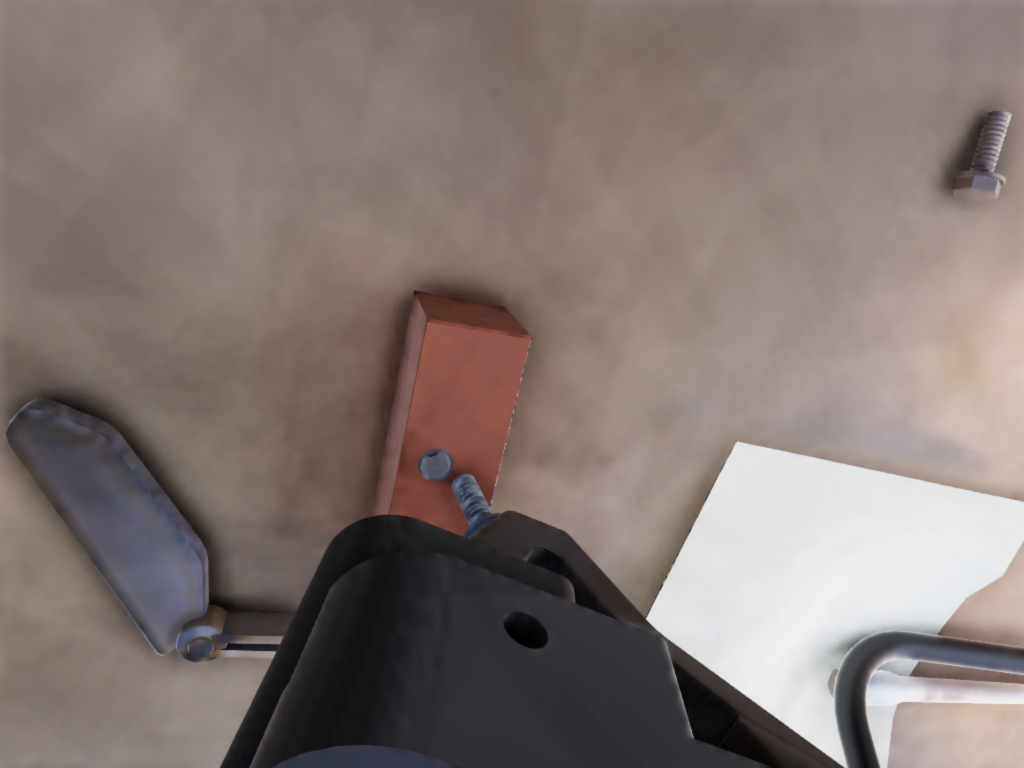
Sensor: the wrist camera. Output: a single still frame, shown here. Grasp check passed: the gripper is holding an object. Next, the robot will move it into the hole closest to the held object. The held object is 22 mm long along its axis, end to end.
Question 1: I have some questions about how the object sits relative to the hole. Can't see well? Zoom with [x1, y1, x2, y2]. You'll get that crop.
[410, 440, 540, 570]
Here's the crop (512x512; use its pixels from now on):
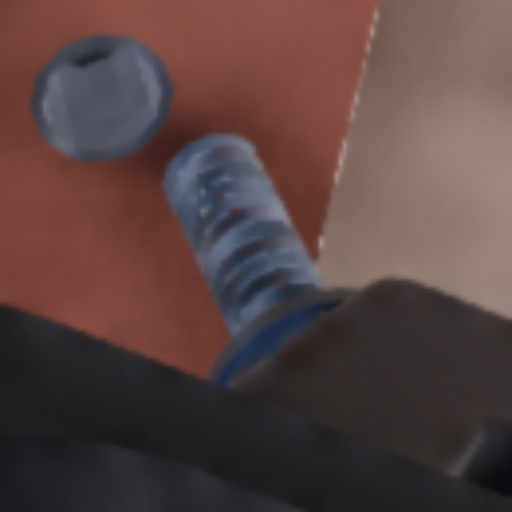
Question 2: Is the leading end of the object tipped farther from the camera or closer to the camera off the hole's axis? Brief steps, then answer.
If it were straight, the object would be seen about 30° from end-on
It's seen about 43° from end-on
Its back end leans 43 - 30 = 13° farther from the camera, so its leading end points closer to the camera
Final answer: Closer
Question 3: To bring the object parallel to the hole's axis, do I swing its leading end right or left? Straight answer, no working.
Right
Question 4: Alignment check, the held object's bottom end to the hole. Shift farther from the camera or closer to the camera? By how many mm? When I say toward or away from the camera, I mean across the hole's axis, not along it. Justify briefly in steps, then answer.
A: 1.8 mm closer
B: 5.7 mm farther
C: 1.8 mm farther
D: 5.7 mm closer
Leading end at [211, 173], hole at [102, 98]
Gap along the axis ≈ 2.1 mm
Pushed straight in, it lands at [205, 156]
Its miss has a component of 87.2 px farther from the camera
Scale that way ≈ 15.34 px/mm
Offset = 87.2 / 15.34 = 5.7 mm
Final answer: D
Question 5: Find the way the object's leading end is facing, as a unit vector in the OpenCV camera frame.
[-0.36, -0.50, 0.79]
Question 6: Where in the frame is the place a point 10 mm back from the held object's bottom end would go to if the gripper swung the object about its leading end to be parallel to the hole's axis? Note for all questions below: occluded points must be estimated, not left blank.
[241, 261]
